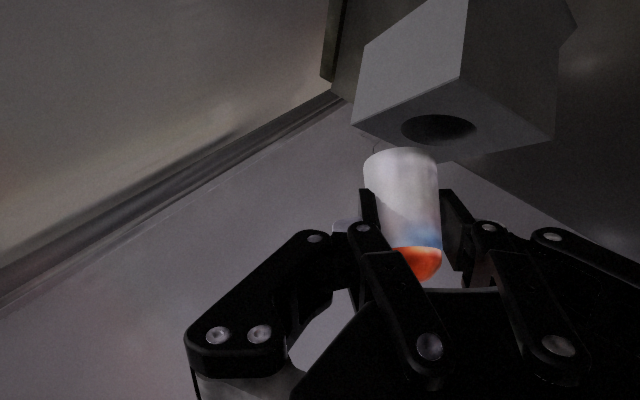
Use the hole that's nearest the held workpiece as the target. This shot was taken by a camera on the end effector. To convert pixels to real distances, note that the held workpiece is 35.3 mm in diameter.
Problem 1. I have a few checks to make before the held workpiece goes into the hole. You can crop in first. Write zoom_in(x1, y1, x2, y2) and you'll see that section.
zoom_in(330, 90, 540, 300)
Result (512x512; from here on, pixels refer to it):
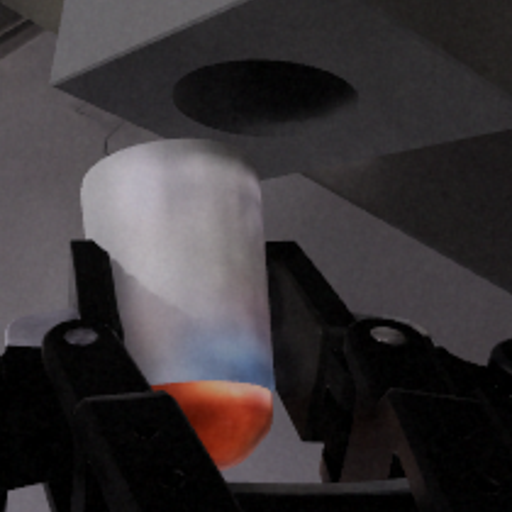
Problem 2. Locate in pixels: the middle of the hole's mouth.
[262, 102]
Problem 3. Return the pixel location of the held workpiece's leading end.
[167, 179]
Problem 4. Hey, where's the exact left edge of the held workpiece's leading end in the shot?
[81, 186]
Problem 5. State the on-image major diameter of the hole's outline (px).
188
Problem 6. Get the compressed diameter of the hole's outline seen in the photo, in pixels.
77
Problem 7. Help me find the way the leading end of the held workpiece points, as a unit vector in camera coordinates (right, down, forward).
[0.00, -0.93, 0.36]
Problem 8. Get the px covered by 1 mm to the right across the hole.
5.2
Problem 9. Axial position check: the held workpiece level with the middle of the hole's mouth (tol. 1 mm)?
no
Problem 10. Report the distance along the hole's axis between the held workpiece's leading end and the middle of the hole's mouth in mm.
18.1 mm
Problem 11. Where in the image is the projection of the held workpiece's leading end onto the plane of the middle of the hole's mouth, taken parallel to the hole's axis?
[179, 97]
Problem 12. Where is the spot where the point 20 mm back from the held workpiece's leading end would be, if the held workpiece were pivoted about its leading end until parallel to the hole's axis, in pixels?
[153, 274]
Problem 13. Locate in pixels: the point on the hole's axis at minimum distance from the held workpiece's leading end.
[251, 186]
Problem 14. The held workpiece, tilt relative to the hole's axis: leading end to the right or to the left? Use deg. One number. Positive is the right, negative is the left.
-13
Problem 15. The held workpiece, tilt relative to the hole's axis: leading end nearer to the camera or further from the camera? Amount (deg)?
7 deg further
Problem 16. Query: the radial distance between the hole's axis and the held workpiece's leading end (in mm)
16.4
